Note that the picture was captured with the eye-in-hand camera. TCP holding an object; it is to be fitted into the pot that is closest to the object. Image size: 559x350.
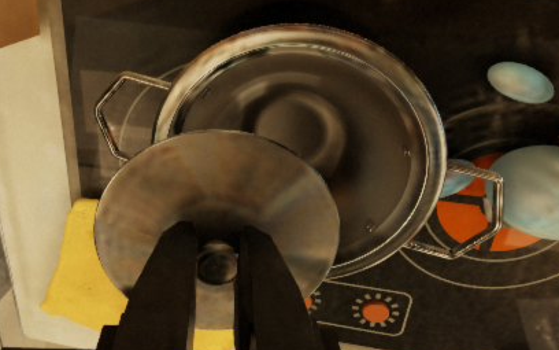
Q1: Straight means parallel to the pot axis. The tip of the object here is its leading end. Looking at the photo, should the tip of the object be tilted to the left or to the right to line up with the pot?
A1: To the right.
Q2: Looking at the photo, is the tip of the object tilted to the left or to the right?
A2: To the left.
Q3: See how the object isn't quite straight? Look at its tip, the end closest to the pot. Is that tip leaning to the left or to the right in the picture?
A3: Left
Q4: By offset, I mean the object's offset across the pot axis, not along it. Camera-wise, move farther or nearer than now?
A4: Nearer
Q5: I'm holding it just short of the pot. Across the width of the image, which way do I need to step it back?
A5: To the right.
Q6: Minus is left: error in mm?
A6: -21.1 mm
